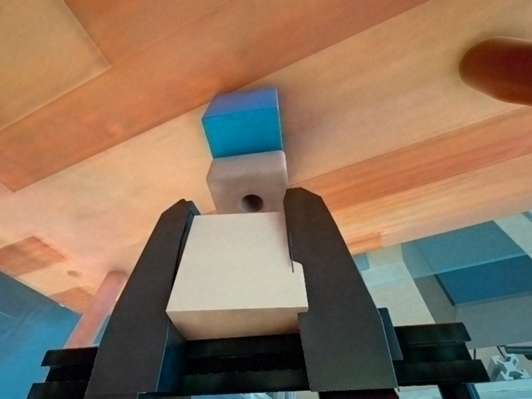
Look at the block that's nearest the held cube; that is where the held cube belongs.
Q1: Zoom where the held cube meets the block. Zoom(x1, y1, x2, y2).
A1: zoom(170, 99, 470, 399)
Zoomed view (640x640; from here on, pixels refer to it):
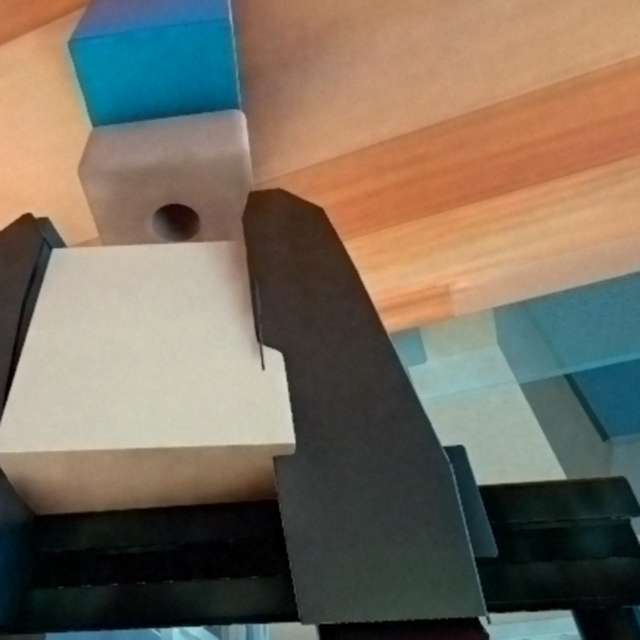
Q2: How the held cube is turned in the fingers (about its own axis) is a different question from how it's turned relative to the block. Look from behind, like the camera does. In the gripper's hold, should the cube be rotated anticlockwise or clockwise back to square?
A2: It should be rotated anticlockwise by 6.2 degrees.
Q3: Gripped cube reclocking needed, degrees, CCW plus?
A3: +6.2°
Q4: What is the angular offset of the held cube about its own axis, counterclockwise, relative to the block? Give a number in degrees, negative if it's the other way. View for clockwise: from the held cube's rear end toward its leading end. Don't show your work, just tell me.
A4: -5.5
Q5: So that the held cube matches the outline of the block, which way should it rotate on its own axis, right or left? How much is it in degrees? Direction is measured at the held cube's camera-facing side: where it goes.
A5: Left, 5.5°
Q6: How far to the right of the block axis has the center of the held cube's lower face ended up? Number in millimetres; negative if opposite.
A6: 0.1
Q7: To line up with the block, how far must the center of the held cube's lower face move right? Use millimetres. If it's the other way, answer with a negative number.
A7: -0.1
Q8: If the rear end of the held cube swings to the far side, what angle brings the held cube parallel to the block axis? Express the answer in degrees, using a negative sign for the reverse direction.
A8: -1.2
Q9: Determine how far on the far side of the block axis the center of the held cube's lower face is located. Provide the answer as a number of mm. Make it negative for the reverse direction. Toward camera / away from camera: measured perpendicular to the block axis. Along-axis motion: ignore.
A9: 0.2
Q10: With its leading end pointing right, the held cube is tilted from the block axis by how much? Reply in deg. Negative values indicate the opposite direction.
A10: -1.0
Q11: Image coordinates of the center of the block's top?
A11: x=174, y=223
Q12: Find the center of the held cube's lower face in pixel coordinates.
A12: x=168, y=310
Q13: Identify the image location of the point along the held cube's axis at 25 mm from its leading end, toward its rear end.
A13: x=159, y=476
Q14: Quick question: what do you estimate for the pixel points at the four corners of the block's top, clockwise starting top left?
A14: x=71, y=167, x=249, y=145, x=263, y=271, x=114, y=285
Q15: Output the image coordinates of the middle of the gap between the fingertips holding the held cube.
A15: x=166, y=249
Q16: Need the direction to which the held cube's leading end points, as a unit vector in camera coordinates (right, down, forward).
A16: [-0.01, -0.65, 0.76]
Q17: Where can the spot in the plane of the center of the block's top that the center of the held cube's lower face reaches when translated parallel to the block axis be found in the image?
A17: x=175, y=224
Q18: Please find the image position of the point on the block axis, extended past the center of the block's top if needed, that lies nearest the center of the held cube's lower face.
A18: x=168, y=310
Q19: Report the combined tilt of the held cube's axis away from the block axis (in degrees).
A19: 1.6°
